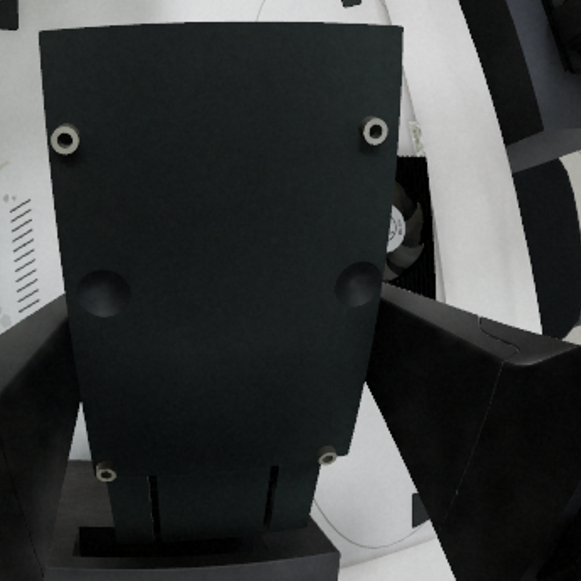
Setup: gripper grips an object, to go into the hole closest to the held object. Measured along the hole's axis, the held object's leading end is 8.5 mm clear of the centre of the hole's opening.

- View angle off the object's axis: 37 deg
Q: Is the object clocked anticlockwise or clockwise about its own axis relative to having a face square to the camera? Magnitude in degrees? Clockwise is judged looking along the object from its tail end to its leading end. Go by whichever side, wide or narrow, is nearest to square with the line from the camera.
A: Anticlockwise, 7 deg
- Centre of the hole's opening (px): (169, 540)
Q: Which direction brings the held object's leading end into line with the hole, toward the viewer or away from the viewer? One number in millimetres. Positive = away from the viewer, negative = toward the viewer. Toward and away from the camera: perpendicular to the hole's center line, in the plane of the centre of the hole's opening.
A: -2.9
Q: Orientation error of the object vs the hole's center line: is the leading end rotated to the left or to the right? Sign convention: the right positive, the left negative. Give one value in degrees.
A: 1
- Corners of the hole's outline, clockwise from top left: (78, 526), (254, 521), (268, 549), (71, 556)
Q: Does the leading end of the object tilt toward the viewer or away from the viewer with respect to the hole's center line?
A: Away
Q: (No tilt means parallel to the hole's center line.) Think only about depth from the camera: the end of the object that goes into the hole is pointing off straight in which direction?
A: Away from the camera
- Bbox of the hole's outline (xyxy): [71, 521, 268, 556]
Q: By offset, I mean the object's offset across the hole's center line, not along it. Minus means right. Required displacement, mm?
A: 12.5 mm
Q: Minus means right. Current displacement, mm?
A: -12.5 mm
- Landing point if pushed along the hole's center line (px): (209, 536)
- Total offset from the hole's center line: 12.8 mm
